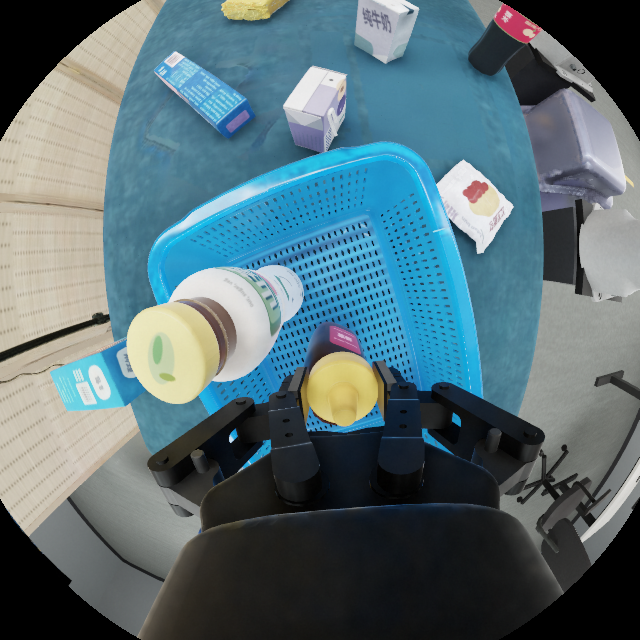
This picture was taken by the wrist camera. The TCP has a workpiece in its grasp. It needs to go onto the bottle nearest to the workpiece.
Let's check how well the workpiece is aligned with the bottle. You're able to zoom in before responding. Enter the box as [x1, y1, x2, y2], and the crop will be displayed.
[270, 290, 430, 450]
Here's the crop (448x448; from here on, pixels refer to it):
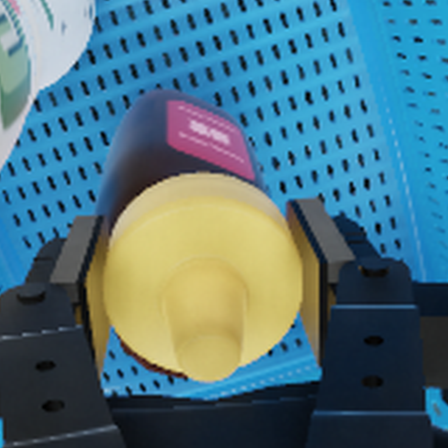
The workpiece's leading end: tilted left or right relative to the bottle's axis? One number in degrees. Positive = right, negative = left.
0
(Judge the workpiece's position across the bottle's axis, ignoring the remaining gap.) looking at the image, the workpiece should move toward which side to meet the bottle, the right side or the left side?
the left side
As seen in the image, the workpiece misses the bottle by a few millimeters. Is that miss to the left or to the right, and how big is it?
To the right, 4.3 mm
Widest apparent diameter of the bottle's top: 145 px
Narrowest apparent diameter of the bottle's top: 120 px
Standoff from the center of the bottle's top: 7.3 mm
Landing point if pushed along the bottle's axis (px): (199,245)
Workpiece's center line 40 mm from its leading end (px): (209,359)
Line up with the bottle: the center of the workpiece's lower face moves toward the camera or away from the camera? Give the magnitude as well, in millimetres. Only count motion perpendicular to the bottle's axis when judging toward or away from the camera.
Away, 20.3 mm
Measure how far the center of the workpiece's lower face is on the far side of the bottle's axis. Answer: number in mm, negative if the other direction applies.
-20.3
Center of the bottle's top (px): (185,320)
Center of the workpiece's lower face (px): (201,259)
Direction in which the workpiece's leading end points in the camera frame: [0.04, -0.20, 0.98]
